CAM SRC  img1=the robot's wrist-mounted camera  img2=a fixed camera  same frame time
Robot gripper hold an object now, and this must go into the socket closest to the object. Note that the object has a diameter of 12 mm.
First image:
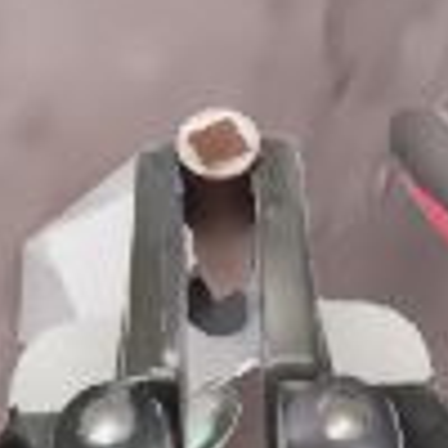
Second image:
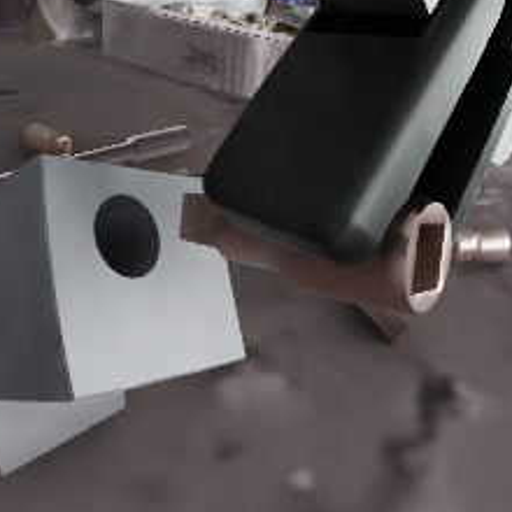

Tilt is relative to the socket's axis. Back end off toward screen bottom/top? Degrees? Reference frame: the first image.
Toward screen top, 22°

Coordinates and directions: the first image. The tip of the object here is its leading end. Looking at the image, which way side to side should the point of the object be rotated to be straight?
Left

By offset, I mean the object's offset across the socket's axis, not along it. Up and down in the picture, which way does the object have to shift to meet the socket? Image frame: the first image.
Down

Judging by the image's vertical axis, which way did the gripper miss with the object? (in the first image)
Up

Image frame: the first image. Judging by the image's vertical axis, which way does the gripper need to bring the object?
Down
